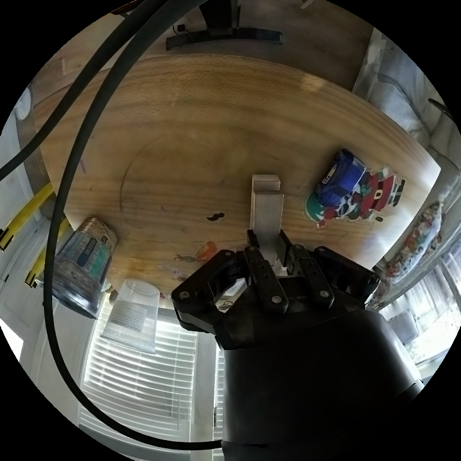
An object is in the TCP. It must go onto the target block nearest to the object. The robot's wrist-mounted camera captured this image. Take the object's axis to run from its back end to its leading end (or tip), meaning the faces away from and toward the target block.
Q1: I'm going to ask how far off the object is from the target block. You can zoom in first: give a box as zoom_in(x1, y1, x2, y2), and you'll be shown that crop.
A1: zoom_in(180, 140, 310, 270)
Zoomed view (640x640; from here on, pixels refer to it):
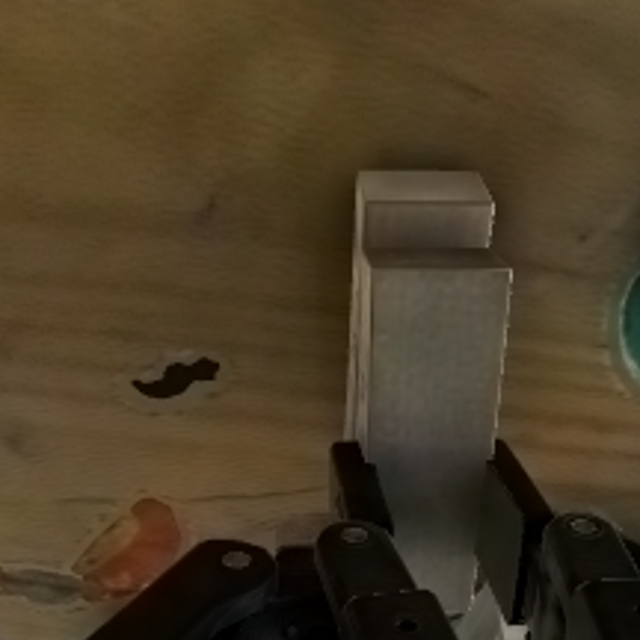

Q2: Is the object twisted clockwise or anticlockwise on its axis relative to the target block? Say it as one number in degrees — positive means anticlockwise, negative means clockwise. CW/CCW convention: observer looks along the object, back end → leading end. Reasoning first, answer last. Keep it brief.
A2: Across its leading end, its midline runs from (356, 428) to (475, 425)
Matched to the target block, that would run from (356, 428) to (475, 424)
So it's rolled about 0°
So: 0

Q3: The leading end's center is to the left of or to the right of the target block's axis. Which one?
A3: Left

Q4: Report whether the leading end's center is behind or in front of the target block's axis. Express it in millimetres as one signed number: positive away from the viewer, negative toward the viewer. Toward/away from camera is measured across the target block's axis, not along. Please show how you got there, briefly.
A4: Leading end at (416, 426), target block at (414, 362)
Gap along the axis ≈ 12.9 mm
Pushed straight on, it lands at (408, 386)
Its miss has a component of 21.4 px away from the viewer
Scale that way ≈ 3.61 px/mm
Offset = 21.4 / 3.61 = 5.9 mm
So: 5.9

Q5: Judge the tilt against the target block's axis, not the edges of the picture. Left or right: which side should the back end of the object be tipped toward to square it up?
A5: Left

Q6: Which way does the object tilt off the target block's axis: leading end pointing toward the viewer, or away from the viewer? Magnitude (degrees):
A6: 14° away

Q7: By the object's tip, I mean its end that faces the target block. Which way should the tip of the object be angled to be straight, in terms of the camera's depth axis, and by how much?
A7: Toward the camera, 14°

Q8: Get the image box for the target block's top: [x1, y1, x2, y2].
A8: [346, 200, 497, 489]

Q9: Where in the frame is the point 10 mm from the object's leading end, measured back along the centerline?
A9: (425, 450)

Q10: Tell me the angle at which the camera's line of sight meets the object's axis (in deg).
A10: 30

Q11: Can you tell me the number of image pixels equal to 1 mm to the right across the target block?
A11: 4.8

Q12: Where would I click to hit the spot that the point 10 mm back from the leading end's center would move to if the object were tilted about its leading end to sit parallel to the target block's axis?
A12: (423, 461)

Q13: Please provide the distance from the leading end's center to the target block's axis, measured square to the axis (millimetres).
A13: 6.4
